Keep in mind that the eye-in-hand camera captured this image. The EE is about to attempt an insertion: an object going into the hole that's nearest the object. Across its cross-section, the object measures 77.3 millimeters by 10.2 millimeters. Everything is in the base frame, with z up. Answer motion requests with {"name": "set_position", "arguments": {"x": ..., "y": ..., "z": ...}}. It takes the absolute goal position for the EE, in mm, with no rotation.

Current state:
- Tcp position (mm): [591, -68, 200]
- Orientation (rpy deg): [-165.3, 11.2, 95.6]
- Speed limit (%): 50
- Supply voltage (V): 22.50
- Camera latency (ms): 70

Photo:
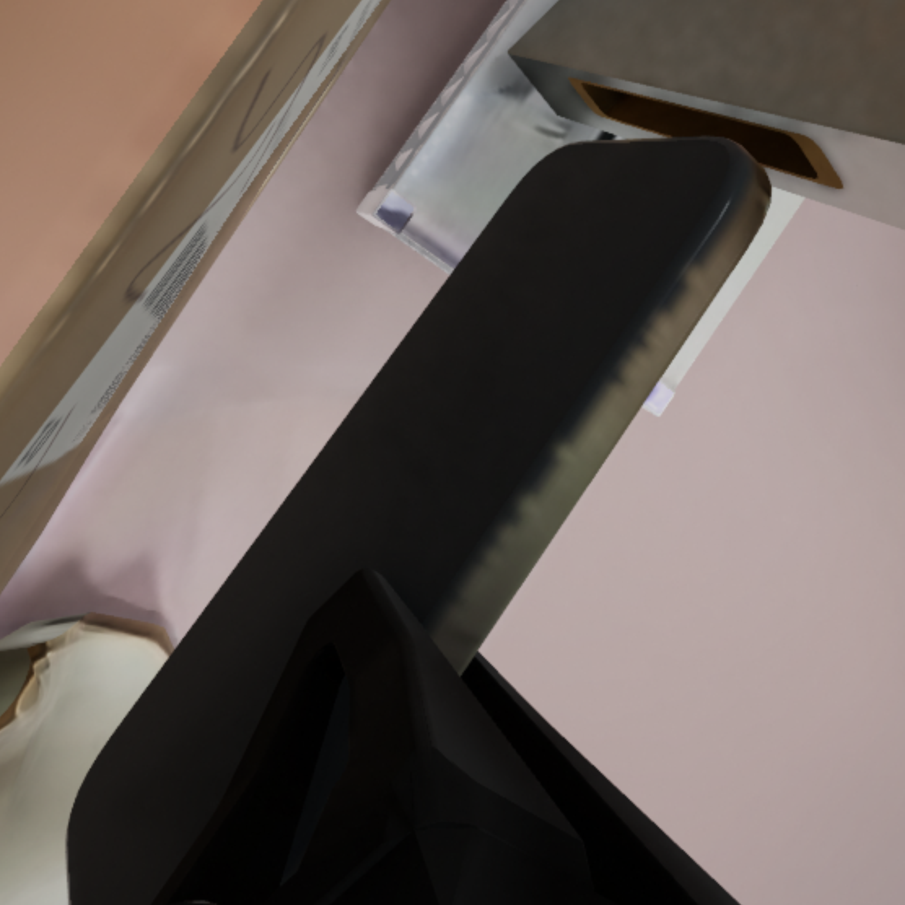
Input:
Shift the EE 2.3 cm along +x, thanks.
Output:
{"name": "set_position", "arguments": {"x": 614, "y": -68, "z": 200}}
